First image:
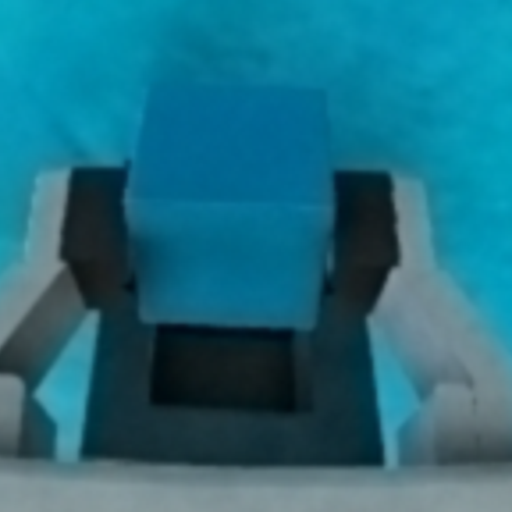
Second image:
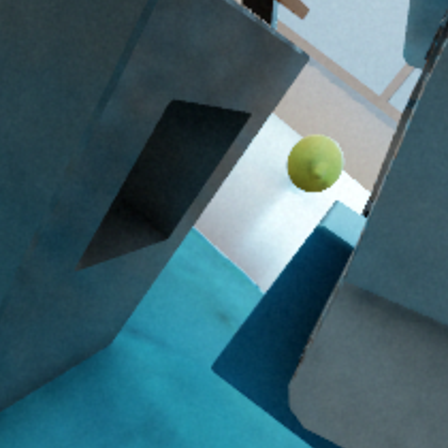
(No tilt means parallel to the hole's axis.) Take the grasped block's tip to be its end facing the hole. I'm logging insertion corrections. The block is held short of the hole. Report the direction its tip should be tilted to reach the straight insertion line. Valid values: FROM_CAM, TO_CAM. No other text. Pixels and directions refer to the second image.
FROM_CAM

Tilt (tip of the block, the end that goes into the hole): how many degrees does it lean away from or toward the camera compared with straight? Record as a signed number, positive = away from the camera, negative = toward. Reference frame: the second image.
-3°

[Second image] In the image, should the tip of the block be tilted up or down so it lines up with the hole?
up

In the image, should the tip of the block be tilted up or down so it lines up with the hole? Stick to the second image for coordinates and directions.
up

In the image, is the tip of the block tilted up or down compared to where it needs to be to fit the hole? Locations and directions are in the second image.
down

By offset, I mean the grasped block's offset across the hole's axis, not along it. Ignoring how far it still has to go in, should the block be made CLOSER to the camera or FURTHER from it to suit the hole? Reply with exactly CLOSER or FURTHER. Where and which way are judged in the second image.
CLOSER

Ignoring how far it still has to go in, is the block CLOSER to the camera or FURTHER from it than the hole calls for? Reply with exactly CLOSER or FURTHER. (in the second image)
FURTHER
